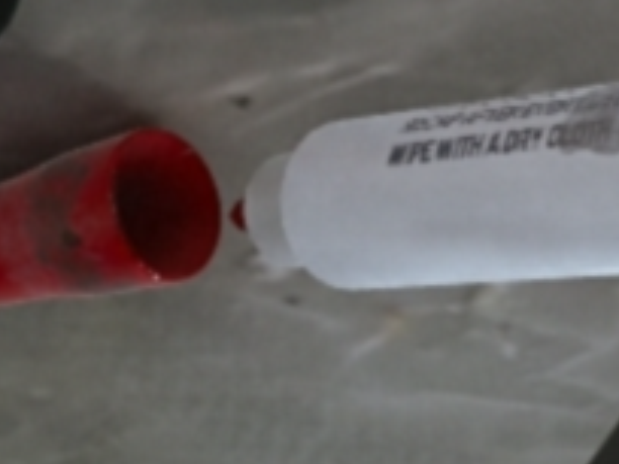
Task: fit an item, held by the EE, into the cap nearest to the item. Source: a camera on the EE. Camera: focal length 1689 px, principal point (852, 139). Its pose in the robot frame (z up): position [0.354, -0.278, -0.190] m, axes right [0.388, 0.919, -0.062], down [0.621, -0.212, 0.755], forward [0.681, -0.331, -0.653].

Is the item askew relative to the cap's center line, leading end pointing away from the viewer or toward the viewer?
Away

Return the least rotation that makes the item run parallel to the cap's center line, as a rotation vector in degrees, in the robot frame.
[-14, 0, -6]

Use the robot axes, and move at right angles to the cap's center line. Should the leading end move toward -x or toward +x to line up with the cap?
-x

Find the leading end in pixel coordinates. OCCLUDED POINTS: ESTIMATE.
(231, 216)

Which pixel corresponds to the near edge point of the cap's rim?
(116, 216)

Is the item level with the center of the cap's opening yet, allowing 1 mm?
No

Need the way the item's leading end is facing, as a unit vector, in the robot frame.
[0.10, -0.97, -0.24]

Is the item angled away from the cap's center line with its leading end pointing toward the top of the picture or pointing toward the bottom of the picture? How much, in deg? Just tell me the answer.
Up, 5°

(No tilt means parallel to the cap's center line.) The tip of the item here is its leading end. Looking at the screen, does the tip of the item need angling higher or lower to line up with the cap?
Lower

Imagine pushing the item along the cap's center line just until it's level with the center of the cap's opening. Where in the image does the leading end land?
(169, 231)

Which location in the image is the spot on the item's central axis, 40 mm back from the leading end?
(578, 182)

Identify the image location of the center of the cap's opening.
(168, 203)

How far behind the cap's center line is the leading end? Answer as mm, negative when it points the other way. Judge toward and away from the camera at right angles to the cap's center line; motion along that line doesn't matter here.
-1

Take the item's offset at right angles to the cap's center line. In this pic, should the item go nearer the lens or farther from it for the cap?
Farther
